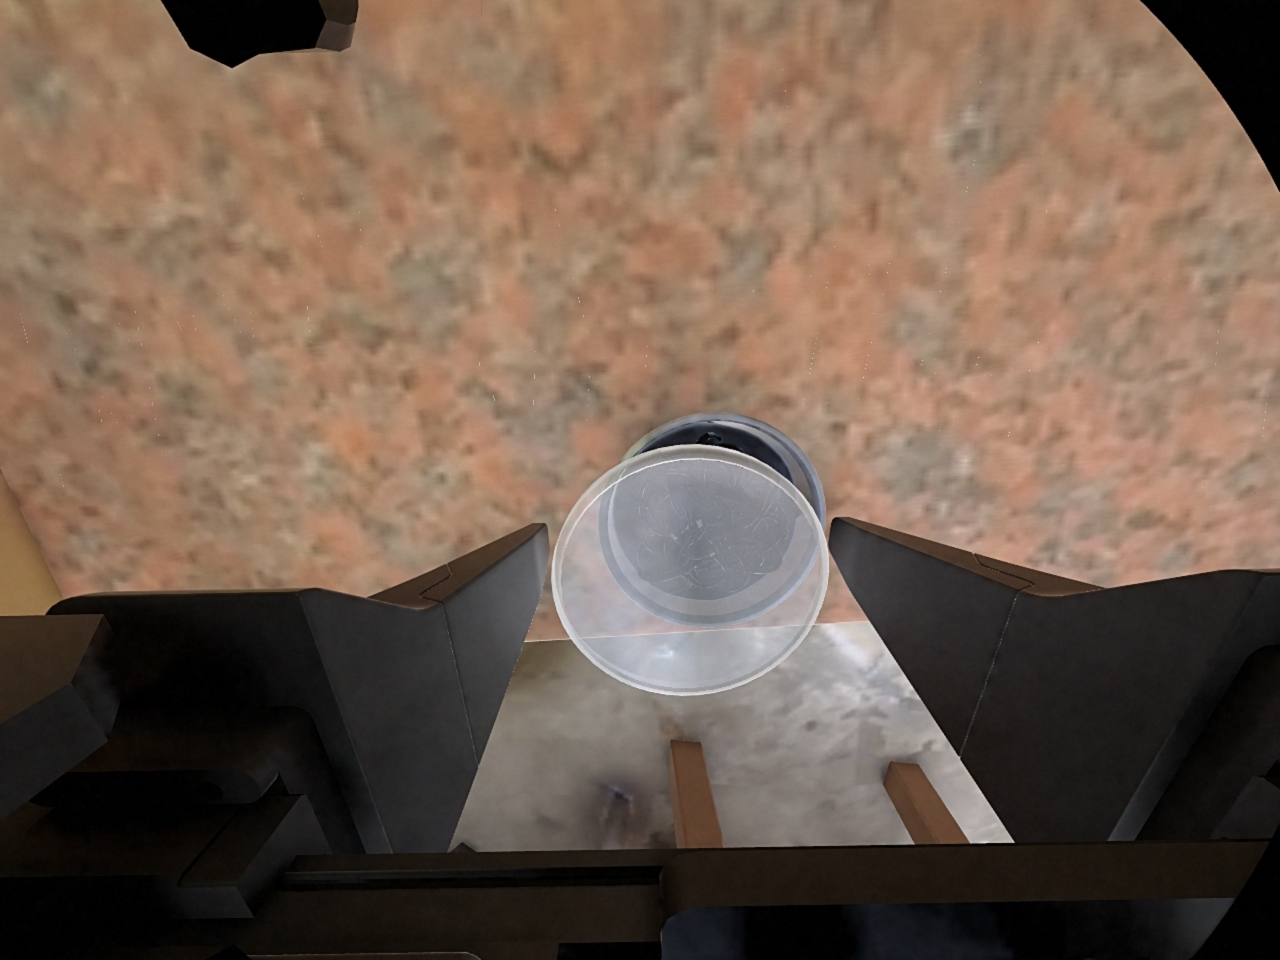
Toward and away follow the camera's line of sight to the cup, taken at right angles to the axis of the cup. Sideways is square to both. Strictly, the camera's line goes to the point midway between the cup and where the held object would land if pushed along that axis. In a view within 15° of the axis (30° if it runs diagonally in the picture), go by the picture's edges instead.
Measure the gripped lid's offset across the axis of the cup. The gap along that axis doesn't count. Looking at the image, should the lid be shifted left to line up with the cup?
No

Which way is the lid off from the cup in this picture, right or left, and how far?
Left, 12.9 mm

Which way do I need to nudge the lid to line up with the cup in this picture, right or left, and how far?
Right, 12.9 mm

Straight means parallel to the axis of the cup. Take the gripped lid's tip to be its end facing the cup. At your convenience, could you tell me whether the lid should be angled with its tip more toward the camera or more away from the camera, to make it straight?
Away

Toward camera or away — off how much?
4.6 mm away from the camera.

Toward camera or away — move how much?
4.6 mm toward the camera.

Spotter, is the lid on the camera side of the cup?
No
